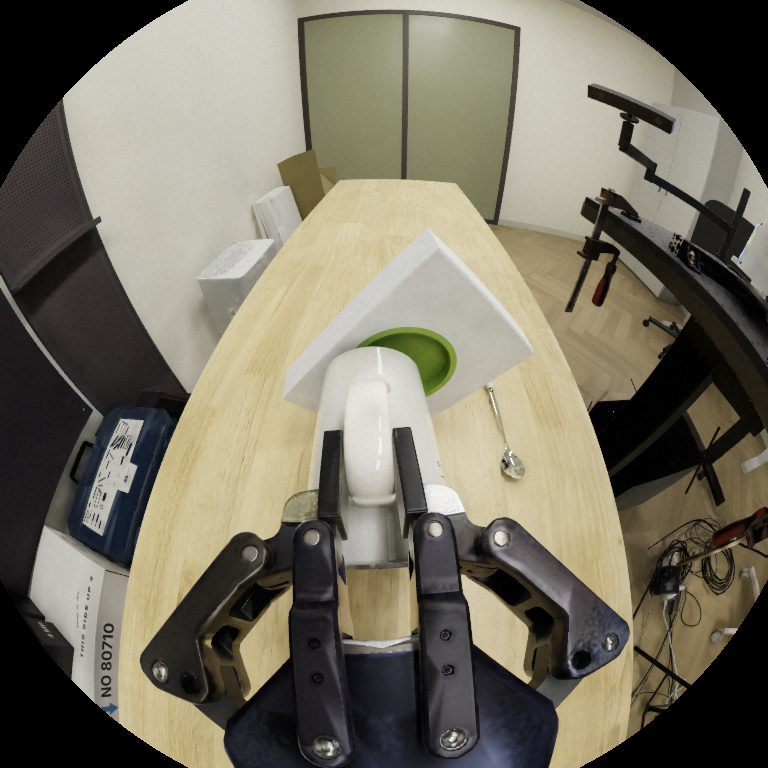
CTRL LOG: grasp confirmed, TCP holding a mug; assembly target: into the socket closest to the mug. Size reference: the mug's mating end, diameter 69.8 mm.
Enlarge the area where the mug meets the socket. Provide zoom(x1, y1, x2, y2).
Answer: zoom(200, 320, 560, 680)
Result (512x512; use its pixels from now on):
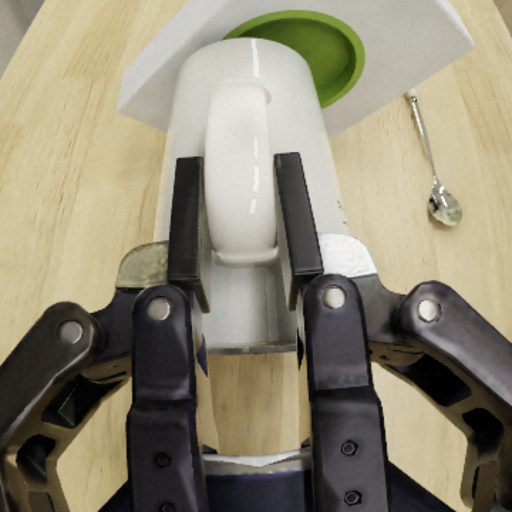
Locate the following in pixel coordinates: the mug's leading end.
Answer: [244, 82]
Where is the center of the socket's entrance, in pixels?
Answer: [287, 71]
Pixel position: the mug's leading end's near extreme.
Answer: [235, 35]
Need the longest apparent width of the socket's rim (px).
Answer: 140
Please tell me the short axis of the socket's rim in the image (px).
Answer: 94
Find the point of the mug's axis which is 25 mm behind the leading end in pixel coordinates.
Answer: [246, 124]
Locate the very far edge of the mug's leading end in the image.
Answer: [251, 119]
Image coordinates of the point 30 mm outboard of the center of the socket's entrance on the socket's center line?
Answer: [295, 119]
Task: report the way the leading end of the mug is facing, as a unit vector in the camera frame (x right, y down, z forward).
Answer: [-0.06, -0.80, 0.60]
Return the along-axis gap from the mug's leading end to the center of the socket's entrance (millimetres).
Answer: 2.2
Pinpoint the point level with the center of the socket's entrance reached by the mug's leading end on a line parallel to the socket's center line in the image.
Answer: [244, 79]
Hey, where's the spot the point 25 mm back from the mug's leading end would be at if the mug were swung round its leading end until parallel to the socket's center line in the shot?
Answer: [247, 122]
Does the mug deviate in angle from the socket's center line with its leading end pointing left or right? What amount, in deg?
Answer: 1 degree right
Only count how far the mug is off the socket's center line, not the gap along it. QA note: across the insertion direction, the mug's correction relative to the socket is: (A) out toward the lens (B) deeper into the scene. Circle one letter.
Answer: A
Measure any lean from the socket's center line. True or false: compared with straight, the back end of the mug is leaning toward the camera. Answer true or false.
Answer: false
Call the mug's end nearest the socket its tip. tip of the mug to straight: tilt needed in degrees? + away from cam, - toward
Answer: +2°
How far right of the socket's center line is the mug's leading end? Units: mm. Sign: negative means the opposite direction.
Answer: -22.5
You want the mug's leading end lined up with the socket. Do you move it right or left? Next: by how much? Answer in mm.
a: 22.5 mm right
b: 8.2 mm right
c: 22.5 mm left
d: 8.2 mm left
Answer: a
